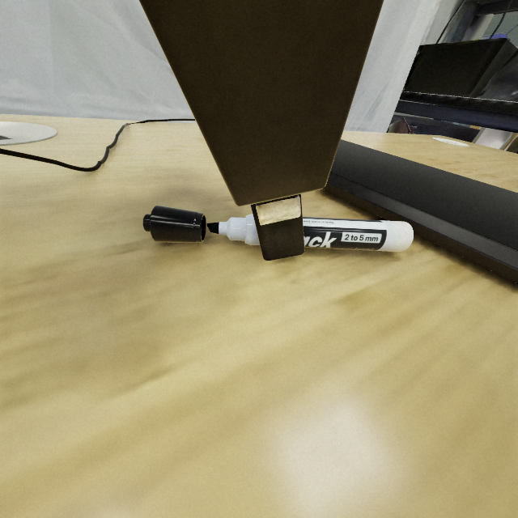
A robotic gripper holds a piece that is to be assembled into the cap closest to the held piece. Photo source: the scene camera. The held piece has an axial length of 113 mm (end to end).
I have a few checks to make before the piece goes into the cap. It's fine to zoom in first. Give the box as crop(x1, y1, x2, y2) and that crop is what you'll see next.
crop(180, 180, 280, 280)
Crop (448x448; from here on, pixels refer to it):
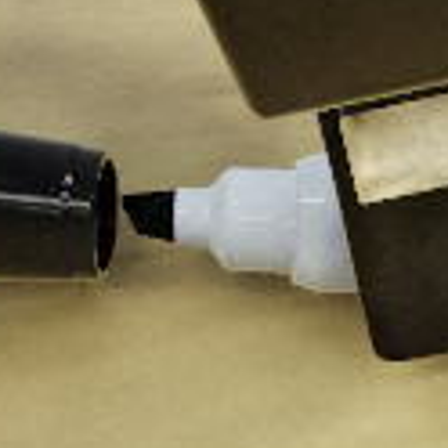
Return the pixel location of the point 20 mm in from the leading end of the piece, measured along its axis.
(288, 216)
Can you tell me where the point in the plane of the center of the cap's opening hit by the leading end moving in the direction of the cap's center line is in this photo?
(110, 207)
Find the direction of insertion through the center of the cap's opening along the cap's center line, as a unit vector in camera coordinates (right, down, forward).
[-0.99, -0.08, -0.09]
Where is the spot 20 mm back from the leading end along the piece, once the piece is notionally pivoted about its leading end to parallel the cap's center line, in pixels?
(288, 223)
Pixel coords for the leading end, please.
(119, 208)
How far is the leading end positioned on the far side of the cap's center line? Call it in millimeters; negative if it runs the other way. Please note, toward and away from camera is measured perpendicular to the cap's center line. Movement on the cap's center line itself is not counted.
+2.2
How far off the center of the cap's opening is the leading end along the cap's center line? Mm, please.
1.0 mm
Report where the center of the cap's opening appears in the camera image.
(106, 215)
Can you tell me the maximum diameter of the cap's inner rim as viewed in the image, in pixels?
113 px
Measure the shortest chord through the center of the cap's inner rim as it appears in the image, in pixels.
22 px
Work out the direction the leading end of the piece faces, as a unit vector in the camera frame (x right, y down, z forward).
[-0.99, -0.03, -0.12]
